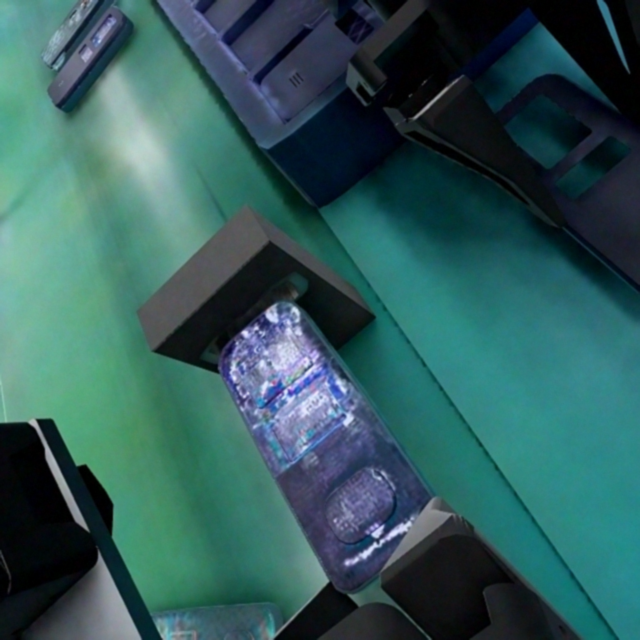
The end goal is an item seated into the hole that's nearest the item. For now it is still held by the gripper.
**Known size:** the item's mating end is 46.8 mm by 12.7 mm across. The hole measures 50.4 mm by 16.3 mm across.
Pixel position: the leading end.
[253, 327]
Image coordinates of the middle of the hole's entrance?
[254, 320]
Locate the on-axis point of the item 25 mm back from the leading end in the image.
[278, 366]
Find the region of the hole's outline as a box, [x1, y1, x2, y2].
[209, 281, 298, 357]
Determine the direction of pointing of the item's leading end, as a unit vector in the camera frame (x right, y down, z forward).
[-0.49, -0.67, 0.56]
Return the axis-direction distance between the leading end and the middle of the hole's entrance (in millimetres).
3 mm
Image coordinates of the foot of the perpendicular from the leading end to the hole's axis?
[256, 324]
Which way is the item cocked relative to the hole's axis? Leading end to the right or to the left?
Left
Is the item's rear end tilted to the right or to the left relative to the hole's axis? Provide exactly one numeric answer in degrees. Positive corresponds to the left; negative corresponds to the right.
-3.0
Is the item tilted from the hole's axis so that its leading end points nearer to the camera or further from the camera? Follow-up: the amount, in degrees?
Further, 1.5 deg
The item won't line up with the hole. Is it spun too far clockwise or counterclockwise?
It's spun 5.3° too far clockwise.
